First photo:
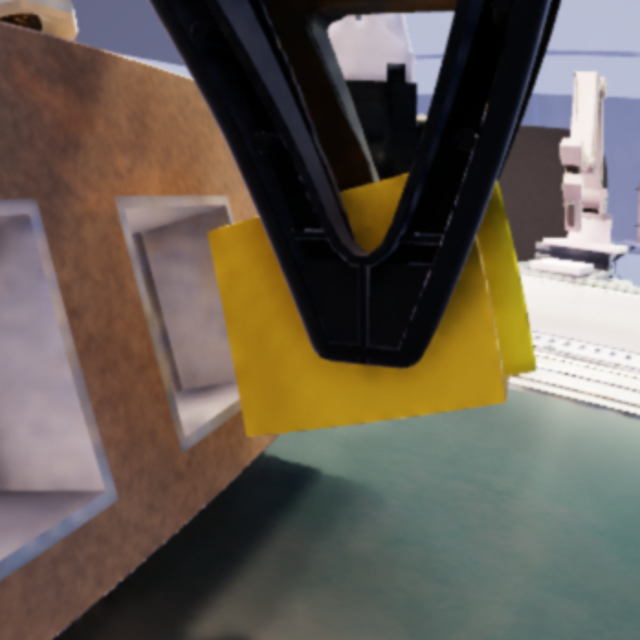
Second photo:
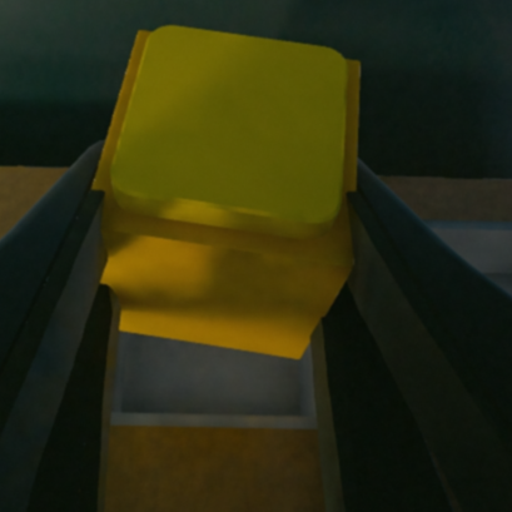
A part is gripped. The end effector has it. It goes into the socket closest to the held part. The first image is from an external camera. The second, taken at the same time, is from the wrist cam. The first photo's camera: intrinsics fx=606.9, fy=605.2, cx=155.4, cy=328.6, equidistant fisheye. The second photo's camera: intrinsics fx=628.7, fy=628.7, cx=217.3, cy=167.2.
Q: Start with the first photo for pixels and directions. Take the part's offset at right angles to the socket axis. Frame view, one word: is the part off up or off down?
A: down
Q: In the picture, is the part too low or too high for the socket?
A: It's too low in the picture.
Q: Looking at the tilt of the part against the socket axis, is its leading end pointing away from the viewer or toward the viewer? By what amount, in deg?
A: away, 1.1 deg
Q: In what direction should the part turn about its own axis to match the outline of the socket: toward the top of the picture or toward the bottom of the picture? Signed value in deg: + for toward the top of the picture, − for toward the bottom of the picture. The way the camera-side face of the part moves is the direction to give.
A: -7.5
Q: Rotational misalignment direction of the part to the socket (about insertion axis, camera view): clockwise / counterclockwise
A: clockwise
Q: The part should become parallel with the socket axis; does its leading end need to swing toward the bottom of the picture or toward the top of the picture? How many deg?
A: up, 0.3 deg
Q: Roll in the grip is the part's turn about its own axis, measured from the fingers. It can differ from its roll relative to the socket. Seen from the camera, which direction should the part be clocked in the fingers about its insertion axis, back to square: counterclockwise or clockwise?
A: counterclockwise
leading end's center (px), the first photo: [269, 327]
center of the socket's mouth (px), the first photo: [208, 305]
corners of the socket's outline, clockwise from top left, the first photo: [124, 208], [225, 204], [269, 376], [185, 437]
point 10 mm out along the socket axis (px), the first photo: [258, 293]
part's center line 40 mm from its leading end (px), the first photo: [500, 278]
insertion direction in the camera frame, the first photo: [-0.81, 0.18, 0.55]
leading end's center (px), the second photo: [219, 257]
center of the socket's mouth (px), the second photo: [214, 310]
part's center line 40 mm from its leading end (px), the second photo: [234, 128]
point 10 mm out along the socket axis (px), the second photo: [216, 291]
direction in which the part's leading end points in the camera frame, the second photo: [-0.05, 0.53, 0.85]
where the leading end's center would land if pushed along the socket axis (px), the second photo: [217, 280]
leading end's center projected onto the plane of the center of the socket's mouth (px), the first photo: [216, 337]
